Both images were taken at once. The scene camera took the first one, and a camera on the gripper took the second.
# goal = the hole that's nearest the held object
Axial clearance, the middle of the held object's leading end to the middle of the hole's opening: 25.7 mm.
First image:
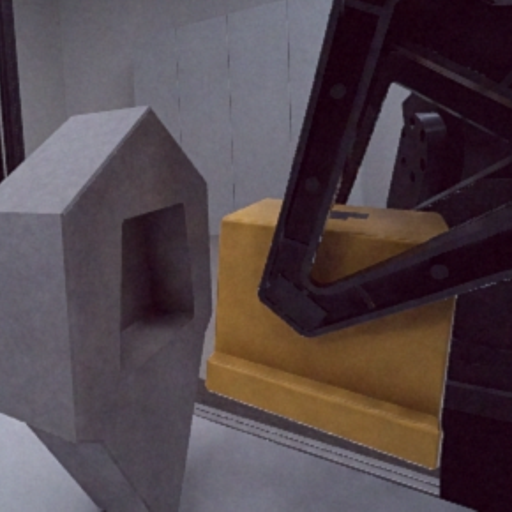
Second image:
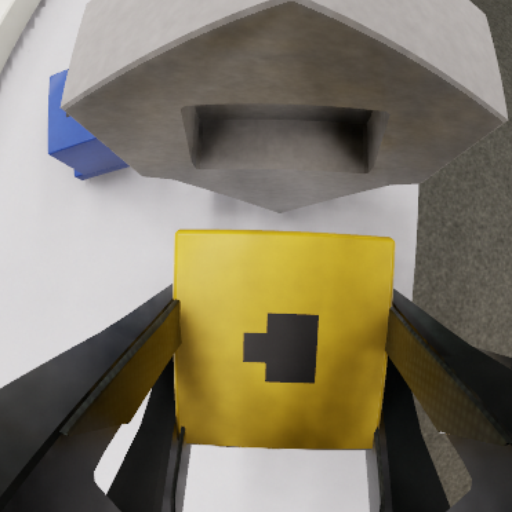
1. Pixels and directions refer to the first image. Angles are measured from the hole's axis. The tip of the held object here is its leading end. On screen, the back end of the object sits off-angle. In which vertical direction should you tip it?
Up
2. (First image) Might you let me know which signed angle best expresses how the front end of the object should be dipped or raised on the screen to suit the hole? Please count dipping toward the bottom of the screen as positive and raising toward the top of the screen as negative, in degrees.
+5°
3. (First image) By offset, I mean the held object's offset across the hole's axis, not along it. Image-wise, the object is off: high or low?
High
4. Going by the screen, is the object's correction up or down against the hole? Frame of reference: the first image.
The correction is down on the screen.
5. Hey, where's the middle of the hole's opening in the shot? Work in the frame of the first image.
(160, 278)
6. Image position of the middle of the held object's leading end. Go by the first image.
(240, 279)
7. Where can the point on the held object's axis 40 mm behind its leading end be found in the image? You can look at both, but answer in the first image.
(408, 312)
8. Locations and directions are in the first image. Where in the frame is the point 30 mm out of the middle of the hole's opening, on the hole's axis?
(255, 289)
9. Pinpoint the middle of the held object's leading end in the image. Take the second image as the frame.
(283, 236)
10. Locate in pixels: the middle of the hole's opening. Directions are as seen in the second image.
(283, 143)
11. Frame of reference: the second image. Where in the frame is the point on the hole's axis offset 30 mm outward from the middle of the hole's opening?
(281, 254)
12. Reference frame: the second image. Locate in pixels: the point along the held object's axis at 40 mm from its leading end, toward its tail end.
(277, 391)
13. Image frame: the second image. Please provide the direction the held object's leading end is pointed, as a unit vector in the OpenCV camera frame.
[0.03, -0.99, -0.16]
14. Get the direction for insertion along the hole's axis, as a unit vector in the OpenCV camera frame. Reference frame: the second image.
[0.02, -1.00, -0.07]
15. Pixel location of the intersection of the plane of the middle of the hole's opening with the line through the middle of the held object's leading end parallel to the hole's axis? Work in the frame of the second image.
(285, 140)
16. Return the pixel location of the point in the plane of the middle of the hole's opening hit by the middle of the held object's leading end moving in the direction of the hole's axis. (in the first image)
(160, 270)
